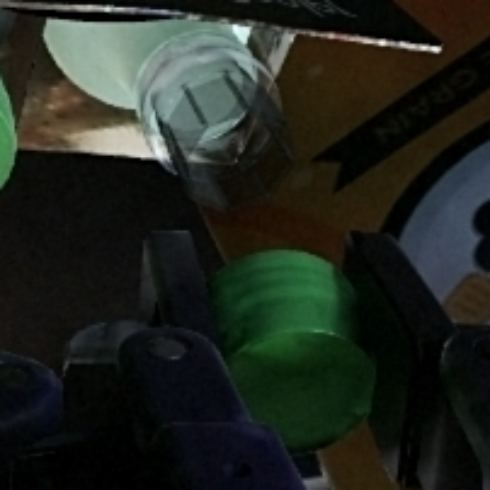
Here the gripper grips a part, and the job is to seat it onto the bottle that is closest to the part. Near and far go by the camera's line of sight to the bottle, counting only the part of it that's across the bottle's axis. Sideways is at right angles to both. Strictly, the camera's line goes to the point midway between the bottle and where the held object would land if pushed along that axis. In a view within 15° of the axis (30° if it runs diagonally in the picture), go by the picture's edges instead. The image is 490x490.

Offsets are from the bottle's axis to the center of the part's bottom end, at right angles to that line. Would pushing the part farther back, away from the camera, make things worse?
Yes
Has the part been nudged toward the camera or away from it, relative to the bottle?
Away from it
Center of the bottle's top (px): (238, 161)
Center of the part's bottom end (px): (271, 313)
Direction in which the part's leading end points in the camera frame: [-0.01, -0.55, 0.83]
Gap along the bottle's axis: 31 mm
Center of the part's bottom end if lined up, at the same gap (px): (299, 266)
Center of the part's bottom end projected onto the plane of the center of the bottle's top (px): (215, 204)
